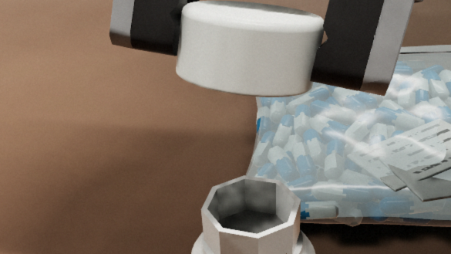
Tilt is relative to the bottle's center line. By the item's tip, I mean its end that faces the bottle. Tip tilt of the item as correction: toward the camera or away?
As correction, the tip should be tilted 13° away from the camera.

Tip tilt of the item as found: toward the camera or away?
As found, the tip is tilted 13° toward the camera.

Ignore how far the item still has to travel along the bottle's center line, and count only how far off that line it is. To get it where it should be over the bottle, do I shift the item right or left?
right

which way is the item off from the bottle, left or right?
left

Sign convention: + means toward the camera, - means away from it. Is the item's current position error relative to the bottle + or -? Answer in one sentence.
The error is -.

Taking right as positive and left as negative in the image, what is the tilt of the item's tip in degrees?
-10°

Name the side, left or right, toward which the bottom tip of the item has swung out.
left
